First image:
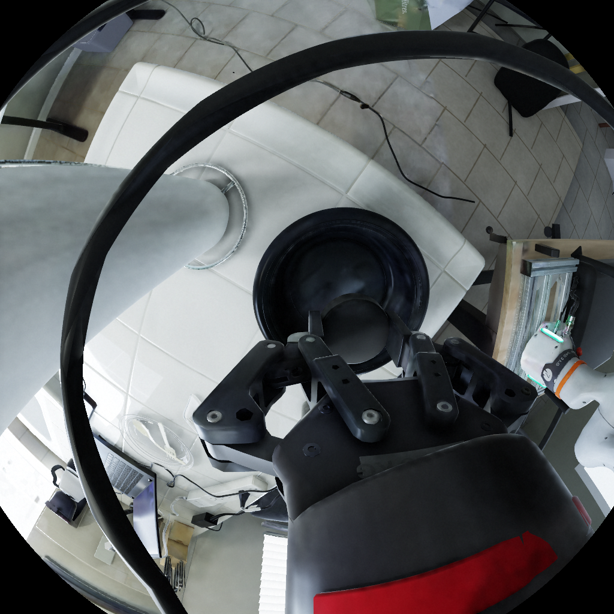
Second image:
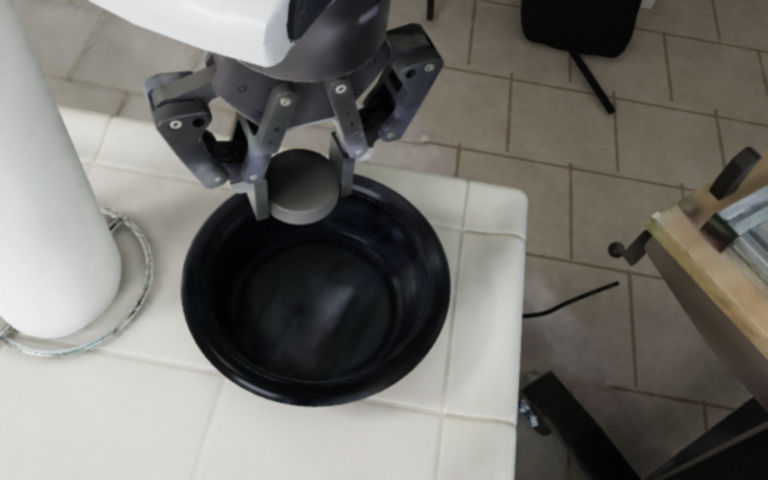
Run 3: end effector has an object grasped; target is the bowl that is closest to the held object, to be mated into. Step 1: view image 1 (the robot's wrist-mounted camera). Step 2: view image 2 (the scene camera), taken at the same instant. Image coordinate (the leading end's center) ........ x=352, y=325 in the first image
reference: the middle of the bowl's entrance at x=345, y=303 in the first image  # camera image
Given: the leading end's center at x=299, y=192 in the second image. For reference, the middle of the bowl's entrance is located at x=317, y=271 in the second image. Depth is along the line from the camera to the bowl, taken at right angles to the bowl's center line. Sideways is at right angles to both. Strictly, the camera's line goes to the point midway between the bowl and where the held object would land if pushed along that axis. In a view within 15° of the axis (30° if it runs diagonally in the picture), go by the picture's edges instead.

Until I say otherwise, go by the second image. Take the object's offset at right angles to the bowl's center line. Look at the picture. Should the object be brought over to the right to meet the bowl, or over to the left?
right
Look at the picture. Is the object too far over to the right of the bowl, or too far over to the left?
left
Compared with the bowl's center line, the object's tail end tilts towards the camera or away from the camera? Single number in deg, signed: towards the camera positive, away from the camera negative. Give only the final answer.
0
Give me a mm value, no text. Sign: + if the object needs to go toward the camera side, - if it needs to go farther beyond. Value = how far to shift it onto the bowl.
10.6
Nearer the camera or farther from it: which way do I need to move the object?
Nearer the camera.
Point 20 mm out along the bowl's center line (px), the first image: x=348, y=311
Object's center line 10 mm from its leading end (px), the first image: x=354, y=332
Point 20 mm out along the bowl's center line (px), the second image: x=317, y=256
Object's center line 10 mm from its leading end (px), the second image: x=299, y=182
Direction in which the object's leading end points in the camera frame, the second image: [-0.10, 0.52, 0.85]
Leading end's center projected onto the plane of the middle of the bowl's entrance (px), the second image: x=301, y=257
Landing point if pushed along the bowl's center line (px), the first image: x=338, y=289
